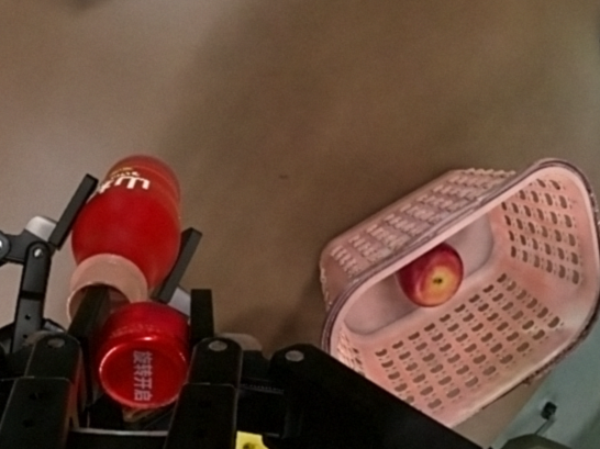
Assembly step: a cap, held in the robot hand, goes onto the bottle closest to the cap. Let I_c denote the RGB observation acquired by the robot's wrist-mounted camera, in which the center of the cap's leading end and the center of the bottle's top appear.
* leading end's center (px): (146, 339)
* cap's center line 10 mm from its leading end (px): (144, 357)
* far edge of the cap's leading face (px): (136, 372)
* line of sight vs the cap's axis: 34°
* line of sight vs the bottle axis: 29°
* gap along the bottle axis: 0.013 m
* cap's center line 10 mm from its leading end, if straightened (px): (144, 355)
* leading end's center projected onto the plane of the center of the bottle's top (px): (150, 320)
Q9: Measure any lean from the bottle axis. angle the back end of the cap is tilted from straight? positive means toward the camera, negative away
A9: -3°
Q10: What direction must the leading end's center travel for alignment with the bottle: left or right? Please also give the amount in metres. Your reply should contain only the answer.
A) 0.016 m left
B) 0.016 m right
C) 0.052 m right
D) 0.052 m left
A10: A
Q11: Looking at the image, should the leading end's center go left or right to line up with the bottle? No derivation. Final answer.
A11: left
